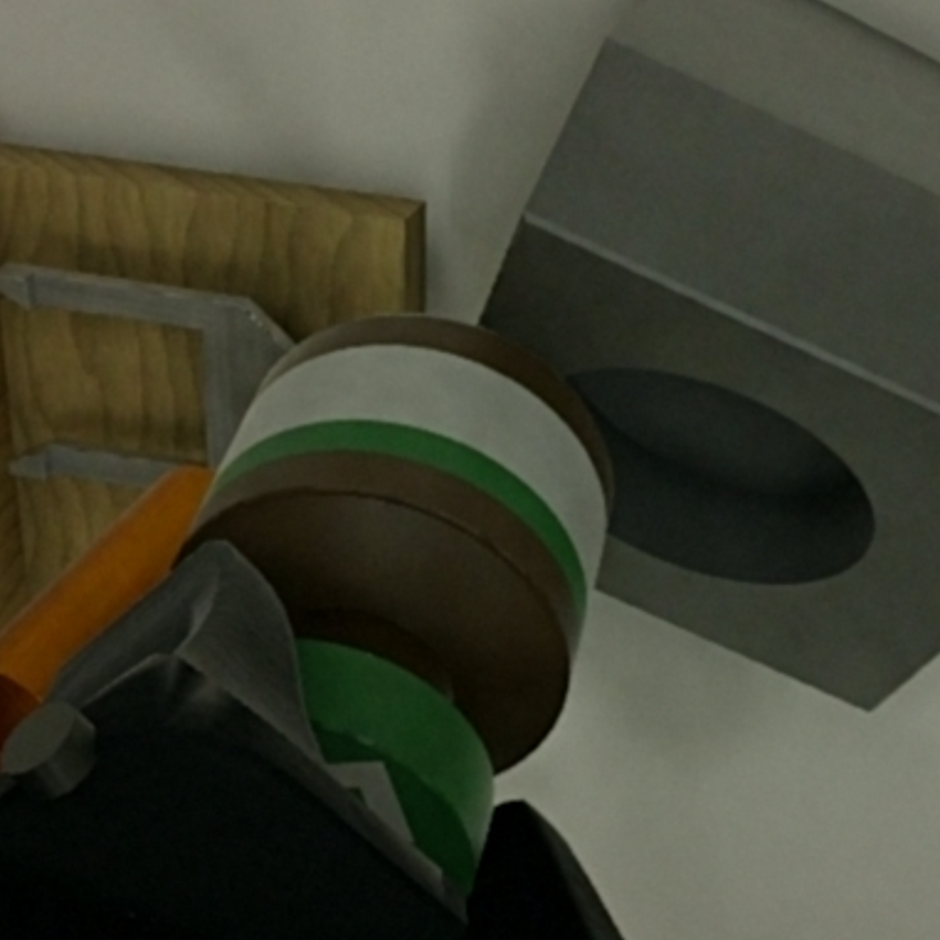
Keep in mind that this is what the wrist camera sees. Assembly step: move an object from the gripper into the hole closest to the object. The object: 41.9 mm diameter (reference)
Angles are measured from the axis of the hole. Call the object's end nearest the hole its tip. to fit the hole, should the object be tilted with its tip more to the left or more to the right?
right

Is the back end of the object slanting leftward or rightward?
It slants rightward.

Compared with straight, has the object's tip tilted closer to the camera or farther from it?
Farther from the camera.

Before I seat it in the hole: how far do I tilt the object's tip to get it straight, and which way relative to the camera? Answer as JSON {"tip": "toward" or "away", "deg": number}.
{"tip": "toward", "deg": 23}

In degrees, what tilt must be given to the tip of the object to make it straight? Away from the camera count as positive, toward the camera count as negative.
-23°

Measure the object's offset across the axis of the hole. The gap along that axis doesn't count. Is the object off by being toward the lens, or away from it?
Toward the lens, 5.9 mm.

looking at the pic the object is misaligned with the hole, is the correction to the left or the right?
to the right

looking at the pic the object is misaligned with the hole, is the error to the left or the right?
to the left

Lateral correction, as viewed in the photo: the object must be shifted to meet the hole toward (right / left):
Right
